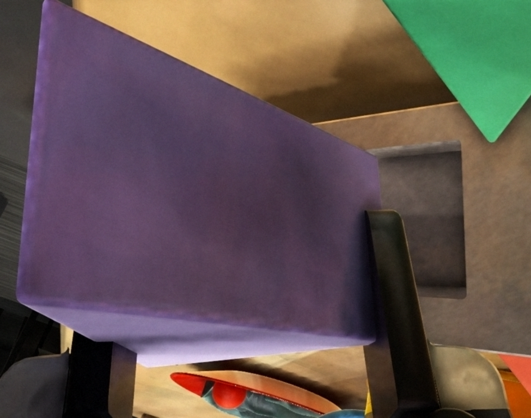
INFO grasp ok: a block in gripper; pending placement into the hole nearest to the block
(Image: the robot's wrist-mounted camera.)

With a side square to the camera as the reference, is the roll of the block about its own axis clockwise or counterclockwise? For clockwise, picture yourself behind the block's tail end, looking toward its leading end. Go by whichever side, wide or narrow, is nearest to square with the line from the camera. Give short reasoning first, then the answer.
Across its leading end, its midline runs from (248, 196) to (252, 357)
Square to the camera, that would run from (265, 194) to (235, 355)
So it's rolled about 16° counterclockwise
So: counterclockwise
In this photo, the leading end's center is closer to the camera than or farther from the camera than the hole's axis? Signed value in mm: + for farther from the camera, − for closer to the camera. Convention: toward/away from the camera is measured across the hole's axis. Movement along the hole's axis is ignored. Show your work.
Leading end at (250, 274), hole at (337, 221)
Gap along the axis ≈ 39.0 mm
Pushed straight in, it lands at (346, 263)
Its miss has a component of 6.1 px closer to the camera
Scale that way ≈ 2.91 px/mm
Offset = 6.1 / 2.91 = 2.1 mm
So: -2.1
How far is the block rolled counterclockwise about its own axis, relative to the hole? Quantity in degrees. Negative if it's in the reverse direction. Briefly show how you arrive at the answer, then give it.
Across its leading end, its midline runs from (248, 196) to (252, 357)
Matched to the hole, that would run from (259, 194) to (240, 357)
So it's rolled about 11° counterclockwise
So: 11
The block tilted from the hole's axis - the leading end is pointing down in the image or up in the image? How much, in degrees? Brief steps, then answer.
Leading end at (250, 274)
50 mm back along its center line: (55, 237)
If it were straight, that would be at (52, 296)
The difference has a component of 58.1 px up in the image
At about 5.72 px/mm, that's 58.1 / 5.72 = 10.2 mm
Its tail end leans asin(10.2 / 50) = 12° that way, so its leading end points down in the image
So: down, 12 deg
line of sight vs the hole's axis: 36 deg
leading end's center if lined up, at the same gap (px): (240, 224)
